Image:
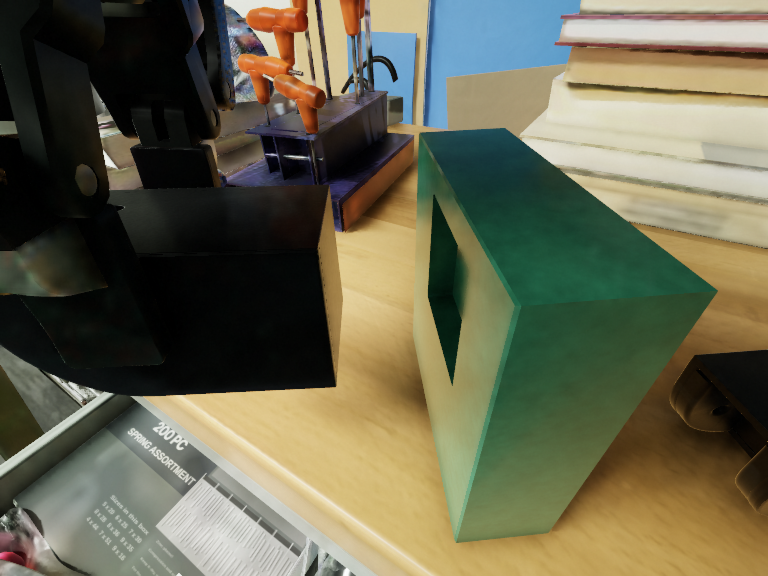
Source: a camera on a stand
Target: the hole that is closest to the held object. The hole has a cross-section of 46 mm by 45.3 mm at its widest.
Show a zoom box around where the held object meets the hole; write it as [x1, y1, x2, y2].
[110, 60, 580, 530]
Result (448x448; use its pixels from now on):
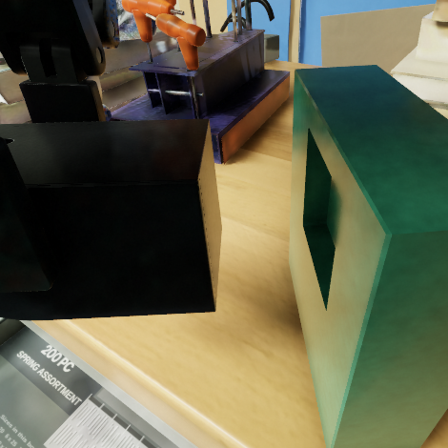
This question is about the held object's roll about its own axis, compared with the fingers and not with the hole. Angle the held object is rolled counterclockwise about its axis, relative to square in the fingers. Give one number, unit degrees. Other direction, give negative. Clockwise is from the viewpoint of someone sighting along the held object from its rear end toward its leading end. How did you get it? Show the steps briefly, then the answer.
Across its leading end, its midline runs from [205, 143] to [220, 263]
Square in the fingers, that would run from [205, 142] to [220, 264]
So it's rolled about 1° clockwise
=> -1
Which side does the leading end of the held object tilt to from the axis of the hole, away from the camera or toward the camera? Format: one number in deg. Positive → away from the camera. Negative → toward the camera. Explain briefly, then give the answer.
If it were straight, the held object would be seen about 95° from end-on
It's seen about 96° from end-on
Its rear end leans 96 - 95 = 1° away from the camera, so its leading end points toward the camera
=> -1
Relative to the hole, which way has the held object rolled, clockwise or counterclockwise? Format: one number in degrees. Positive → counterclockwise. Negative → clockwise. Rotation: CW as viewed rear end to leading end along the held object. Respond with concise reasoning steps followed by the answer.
Across its leading end, its midline runs from [205, 143] to [220, 263]
Matched to the hole, that would run from [204, 145] to [220, 260]
So it's rolled about 4° counterclockwise
=> 4
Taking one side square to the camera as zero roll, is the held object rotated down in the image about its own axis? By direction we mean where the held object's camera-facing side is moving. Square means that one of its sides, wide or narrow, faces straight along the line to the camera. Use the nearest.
yes
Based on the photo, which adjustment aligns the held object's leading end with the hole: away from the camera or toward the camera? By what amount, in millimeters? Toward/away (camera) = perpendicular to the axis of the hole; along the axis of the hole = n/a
8.3 mm away
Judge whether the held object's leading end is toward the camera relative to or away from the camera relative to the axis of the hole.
toward
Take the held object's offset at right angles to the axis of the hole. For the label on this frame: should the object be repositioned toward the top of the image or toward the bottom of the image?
Bottom
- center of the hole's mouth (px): [317, 216]
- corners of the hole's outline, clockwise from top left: [308, 126], [342, 199], [326, 311], [302, 225]
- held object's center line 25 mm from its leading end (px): [133, 214]
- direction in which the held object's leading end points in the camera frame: [1.00, -0.06, 0.03]
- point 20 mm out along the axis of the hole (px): [259, 220]
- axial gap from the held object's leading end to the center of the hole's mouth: 34.4 mm
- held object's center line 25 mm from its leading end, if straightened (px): [133, 216]
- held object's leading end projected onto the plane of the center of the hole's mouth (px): [321, 202]
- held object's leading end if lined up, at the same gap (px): [217, 223]
